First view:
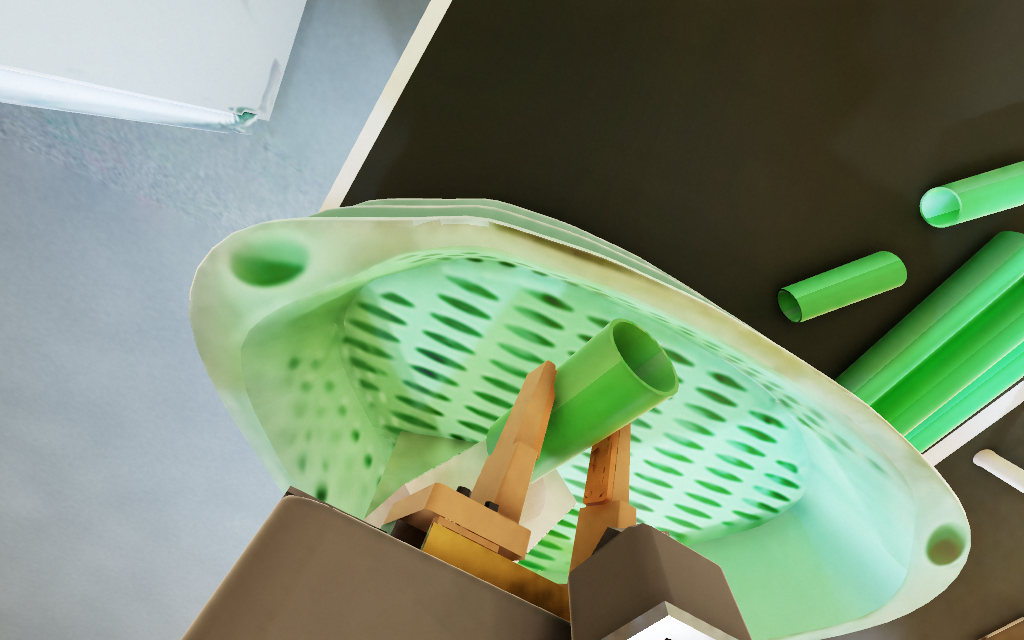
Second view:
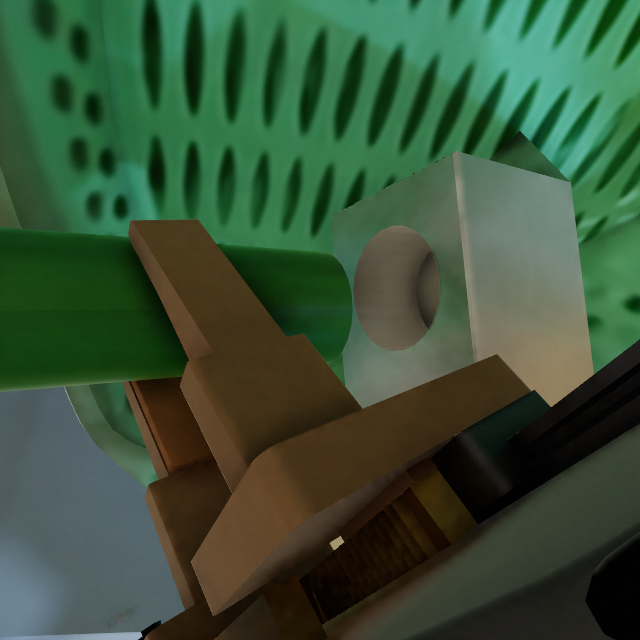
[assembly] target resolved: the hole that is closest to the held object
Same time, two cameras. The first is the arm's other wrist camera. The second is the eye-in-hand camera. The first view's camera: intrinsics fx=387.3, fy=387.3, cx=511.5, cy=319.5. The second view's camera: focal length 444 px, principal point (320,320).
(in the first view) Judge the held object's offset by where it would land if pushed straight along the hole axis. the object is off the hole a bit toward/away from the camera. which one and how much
toward, 3.8 mm
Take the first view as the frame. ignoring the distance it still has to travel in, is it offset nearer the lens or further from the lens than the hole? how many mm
nearer the lens, 3.8 mm
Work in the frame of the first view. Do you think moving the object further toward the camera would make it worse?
Yes
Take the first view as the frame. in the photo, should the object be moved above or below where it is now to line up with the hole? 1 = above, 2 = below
2
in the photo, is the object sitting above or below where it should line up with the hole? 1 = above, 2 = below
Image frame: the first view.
1
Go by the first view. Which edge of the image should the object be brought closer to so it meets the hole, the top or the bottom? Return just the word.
bottom
